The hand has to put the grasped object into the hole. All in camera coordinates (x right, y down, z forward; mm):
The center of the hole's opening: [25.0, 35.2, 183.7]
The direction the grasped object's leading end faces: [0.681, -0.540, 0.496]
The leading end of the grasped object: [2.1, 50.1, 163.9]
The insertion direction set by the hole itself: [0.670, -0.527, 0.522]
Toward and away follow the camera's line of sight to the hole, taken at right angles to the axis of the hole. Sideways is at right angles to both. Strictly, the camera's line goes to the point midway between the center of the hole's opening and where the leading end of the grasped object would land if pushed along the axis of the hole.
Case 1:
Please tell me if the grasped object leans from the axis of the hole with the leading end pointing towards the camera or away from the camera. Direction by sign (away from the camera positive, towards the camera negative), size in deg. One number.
-2

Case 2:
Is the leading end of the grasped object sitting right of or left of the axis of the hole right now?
Left

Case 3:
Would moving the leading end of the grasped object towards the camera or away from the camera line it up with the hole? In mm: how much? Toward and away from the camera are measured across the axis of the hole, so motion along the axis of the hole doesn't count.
Away, 3.3 mm

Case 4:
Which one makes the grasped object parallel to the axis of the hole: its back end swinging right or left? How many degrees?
0°
